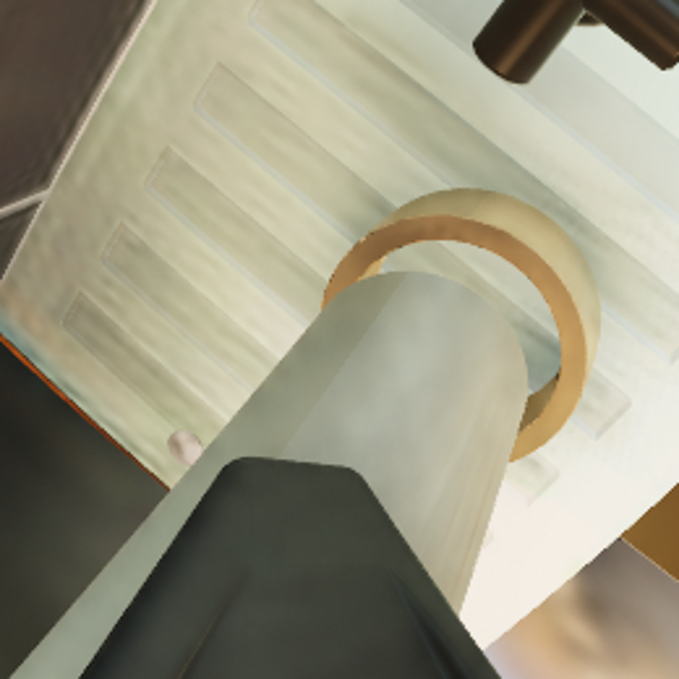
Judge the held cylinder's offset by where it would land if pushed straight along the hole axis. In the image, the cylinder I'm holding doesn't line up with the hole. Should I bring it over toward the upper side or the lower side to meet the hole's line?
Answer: lower
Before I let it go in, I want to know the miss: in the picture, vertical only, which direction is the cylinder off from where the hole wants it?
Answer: Up
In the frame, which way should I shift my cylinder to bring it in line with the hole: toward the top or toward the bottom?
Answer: bottom
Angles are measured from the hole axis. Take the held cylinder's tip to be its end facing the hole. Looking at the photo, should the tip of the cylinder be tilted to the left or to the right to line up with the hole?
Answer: To the right.
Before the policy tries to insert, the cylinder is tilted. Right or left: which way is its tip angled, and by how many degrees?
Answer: Left, 4 degrees
